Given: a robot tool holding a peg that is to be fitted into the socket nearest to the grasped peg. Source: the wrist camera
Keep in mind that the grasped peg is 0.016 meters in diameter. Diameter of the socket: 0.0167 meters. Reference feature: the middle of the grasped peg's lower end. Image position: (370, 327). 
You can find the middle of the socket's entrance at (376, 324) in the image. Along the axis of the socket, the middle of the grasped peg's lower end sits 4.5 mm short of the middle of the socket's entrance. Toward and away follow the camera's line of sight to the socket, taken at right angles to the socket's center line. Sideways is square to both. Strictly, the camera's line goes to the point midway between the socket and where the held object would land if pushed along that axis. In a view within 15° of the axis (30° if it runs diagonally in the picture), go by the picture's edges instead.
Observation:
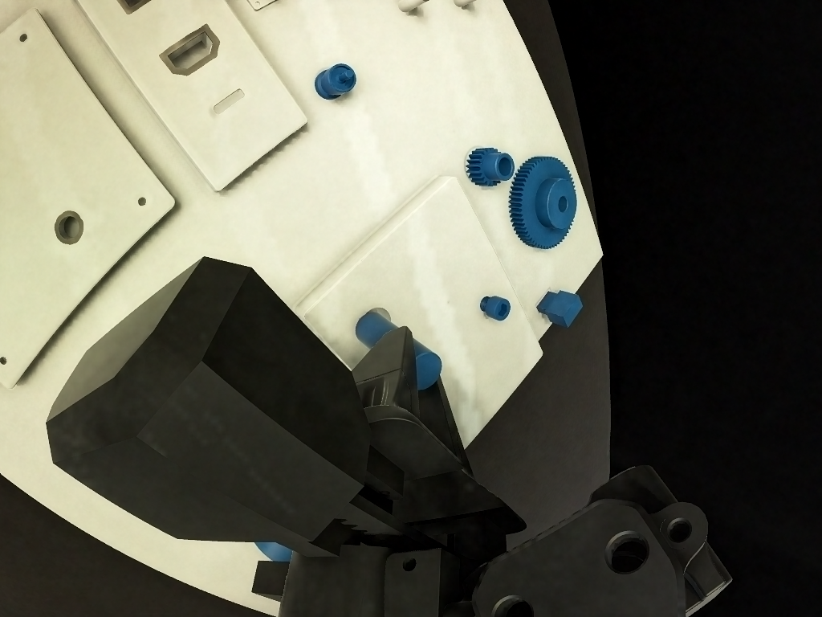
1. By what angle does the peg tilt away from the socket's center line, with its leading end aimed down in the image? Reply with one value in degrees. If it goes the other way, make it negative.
-5

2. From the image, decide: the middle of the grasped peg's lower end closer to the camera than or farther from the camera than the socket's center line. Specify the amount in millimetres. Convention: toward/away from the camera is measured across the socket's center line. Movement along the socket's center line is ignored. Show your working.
Leading end at (370, 327), socket at (376, 324)
Gap along the axis ≈ 4.5 mm
Pushed straight in, it lands at (366, 325)
Its miss has a component of 8.7 px closer to the camera
Scale that way ≈ 1.72 px/mm
Offset = 8.7 / 1.72 = 5.1 mm
Final answer: 5.1 mm closer

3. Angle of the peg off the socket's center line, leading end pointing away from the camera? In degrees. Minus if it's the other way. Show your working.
If it were straight, the peg would be seen about 34° from end-on
It's seen about 33° from end-on
Its rear end leans 34 - 33 = 1° closer to the camera, so its leading end points farther from the camera
Final answer: 1

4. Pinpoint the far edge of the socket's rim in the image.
(388, 331)

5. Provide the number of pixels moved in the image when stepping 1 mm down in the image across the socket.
2.0

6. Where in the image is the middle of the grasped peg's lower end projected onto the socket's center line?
(381, 326)
